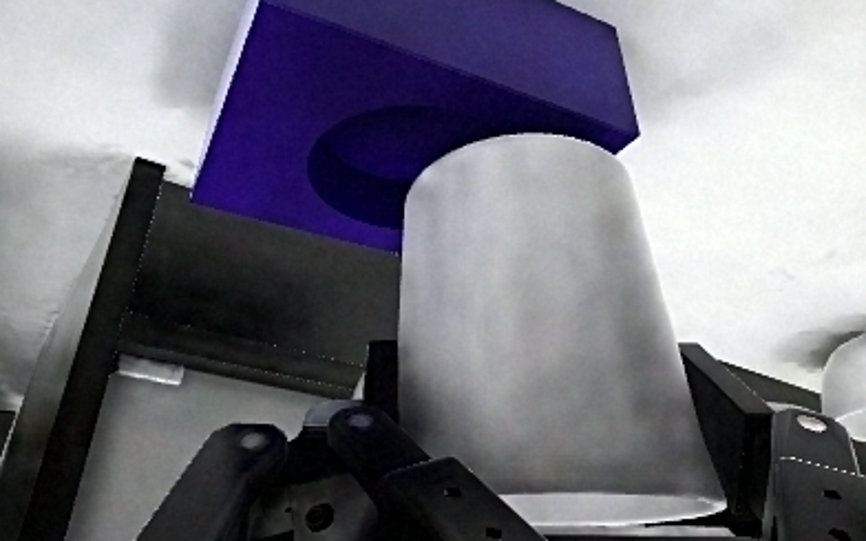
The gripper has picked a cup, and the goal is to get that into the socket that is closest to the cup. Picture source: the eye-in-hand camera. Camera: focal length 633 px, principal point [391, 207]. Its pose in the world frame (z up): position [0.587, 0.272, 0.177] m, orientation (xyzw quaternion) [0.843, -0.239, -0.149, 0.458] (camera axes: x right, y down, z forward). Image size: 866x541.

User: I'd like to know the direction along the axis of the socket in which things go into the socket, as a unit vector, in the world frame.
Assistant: [0.00, 0.00, -1.00]

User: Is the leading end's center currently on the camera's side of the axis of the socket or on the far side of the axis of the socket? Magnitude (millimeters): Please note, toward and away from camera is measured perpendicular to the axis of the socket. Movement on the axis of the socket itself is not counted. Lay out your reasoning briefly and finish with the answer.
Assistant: Leading end at [515, 194], socket at [412, 176]
Gap along the axis ≈ 12.8 mm
Pushed straight in, it lands at [512, 158]
Its miss has a component of 14.5 px towards the camera
Scale that way ≈ 1.94 px/mm
Offset = 14.5 / 1.94 = 7.5 mm
=> camera's side, 7.5 mm

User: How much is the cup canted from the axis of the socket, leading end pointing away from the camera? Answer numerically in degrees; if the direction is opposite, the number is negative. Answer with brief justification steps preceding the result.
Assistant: Leading end at [515, 194]
50 mm back along its center line: [533, 367]
If it were straight, that would be at [530, 365]
The difference has a component of 1.8 px away from the camera
At about 1.37 px/mm, that's 1.8 / 1.37 = 1.3 mm
Its back end leans asin(1.3 / 50) = 1° that way, so its leading end points towards the camera
=> -1

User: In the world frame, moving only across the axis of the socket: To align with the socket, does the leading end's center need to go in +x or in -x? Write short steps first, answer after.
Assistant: Move right ≈ -30.2 mm, along [0.90, -0.44, 0.00]
Move away from the camera ≈ 7.4 mm, along [-0.44, -0.90, 0.00]
x: -30.2 × 0.9 + 7.4 × -0.44 = -30.4 mm
=> -x

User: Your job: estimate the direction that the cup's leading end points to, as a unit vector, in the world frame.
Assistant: [0.00, 0.03, -1.00]

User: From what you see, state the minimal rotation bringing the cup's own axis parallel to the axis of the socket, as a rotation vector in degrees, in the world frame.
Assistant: [-2, 0, 0]
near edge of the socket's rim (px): [402, 105]
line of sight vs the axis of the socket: 55 degrees
